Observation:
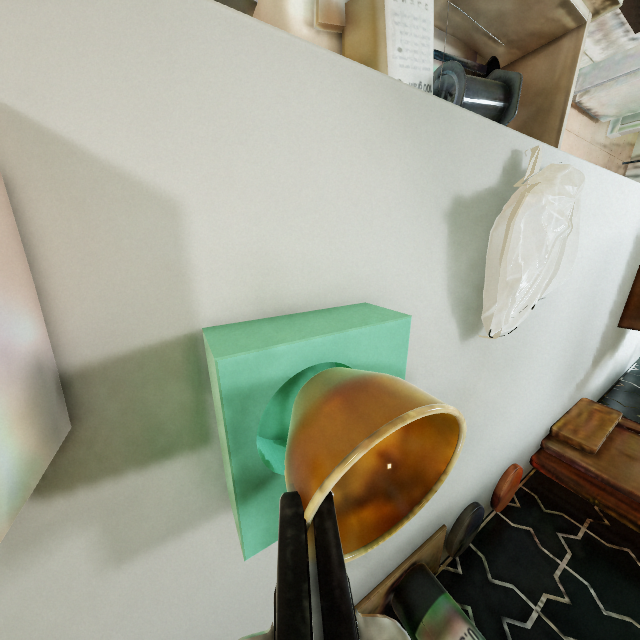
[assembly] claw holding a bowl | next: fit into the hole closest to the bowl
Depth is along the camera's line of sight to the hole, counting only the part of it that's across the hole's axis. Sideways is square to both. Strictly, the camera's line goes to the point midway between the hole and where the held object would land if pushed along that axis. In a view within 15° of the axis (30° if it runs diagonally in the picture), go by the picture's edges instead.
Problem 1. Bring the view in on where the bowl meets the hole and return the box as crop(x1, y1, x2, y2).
crop(130, 230, 480, 580)
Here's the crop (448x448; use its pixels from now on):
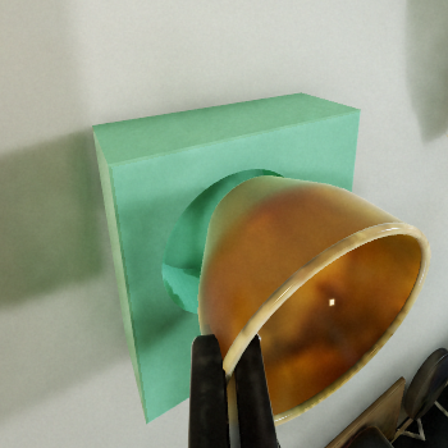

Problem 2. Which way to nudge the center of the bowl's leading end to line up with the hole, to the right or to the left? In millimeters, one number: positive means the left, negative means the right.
11.1

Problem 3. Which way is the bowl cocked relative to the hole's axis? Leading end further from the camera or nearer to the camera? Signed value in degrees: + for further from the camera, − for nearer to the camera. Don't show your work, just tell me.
-5

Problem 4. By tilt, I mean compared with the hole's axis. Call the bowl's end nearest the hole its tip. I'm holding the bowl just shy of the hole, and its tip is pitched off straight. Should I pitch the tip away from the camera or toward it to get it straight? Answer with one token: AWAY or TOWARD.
AWAY

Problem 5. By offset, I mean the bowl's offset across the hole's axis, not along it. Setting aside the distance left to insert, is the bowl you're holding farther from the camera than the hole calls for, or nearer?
Nearer

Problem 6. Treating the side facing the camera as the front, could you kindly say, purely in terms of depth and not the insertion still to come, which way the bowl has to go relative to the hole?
Toward the back

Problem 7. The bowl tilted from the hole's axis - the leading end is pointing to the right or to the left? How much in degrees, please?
Right, 7°

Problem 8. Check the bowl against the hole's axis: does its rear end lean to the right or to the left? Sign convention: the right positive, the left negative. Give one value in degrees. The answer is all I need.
-7
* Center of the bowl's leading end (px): (250, 213)
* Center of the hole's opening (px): (240, 243)
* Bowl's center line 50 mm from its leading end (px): (336, 330)
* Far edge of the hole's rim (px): (274, 277)
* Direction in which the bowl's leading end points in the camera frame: [-0.46, -0.40, 0.80]
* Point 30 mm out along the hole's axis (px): (284, 294)
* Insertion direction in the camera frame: [-0.51, -0.25, 0.82]
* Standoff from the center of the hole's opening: 3.2 mm
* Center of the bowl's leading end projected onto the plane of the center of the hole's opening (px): (246, 209)
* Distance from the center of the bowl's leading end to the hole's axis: 15.7 mm
